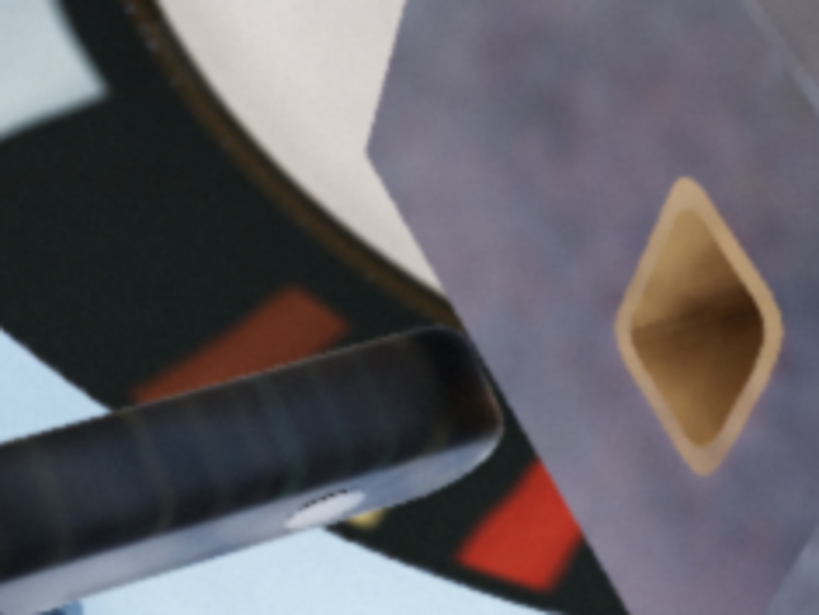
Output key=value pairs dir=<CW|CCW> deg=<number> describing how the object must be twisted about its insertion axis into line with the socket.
dir=CCW deg=13
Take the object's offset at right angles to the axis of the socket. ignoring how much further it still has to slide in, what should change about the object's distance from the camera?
make it closer
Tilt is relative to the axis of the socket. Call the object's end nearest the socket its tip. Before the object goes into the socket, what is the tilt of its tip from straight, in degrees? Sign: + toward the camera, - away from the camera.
-3°
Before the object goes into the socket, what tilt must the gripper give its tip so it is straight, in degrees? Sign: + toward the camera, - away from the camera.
+3°
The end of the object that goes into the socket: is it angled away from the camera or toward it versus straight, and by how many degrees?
Away from the camera, 3°
